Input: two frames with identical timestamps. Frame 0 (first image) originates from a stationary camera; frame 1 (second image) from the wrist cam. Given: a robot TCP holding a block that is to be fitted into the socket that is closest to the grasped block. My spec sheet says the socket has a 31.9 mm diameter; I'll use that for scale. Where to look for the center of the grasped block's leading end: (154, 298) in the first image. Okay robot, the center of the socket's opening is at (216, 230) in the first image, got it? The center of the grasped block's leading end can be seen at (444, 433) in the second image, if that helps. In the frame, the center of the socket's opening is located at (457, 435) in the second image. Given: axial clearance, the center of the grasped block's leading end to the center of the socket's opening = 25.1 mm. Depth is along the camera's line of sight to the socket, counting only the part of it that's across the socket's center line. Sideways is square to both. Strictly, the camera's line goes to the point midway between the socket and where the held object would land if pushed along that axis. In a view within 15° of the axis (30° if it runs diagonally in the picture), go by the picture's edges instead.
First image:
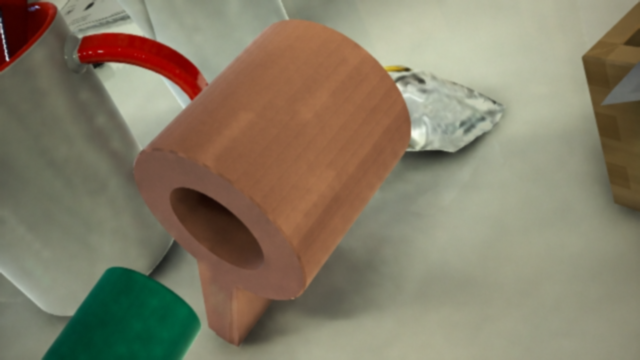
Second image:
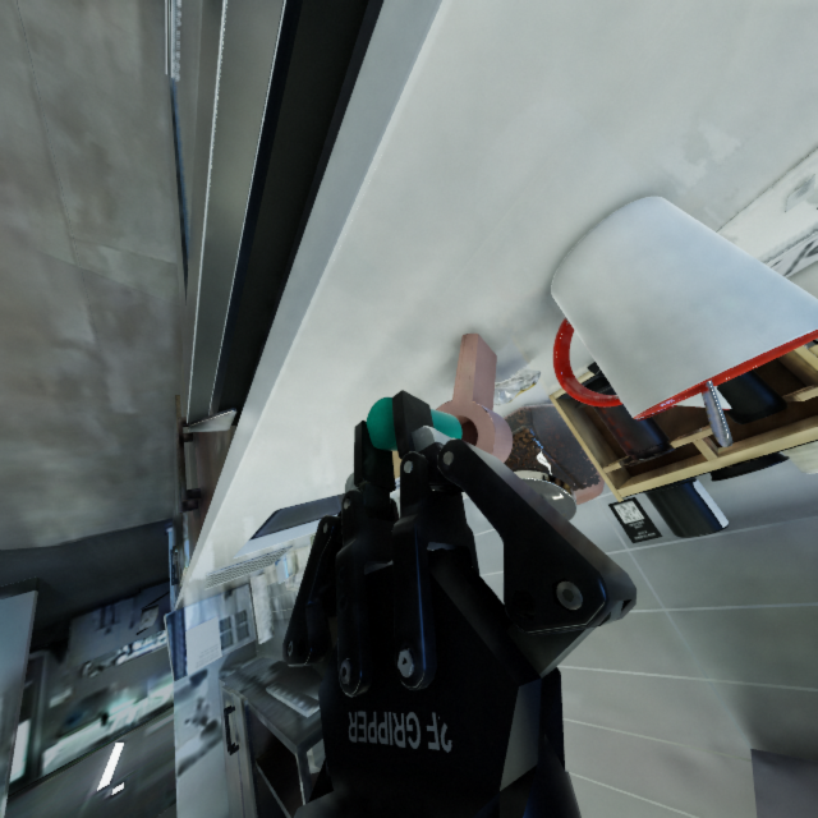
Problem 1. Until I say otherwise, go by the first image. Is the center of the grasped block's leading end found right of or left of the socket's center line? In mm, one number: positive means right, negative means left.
0

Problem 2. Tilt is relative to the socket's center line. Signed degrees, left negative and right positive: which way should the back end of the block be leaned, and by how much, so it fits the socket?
-7°
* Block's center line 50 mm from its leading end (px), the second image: (397, 425)
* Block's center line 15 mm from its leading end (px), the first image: (120, 349)
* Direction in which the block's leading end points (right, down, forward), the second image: [0.62, 0.16, 0.76]
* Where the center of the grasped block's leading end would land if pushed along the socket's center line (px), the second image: (457, 436)
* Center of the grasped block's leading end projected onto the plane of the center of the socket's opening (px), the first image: (215, 228)
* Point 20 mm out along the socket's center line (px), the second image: (446, 433)
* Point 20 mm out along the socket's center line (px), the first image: (168, 285)

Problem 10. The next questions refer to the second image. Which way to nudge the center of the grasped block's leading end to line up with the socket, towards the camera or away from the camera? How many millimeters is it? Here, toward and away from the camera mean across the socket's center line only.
0 mm
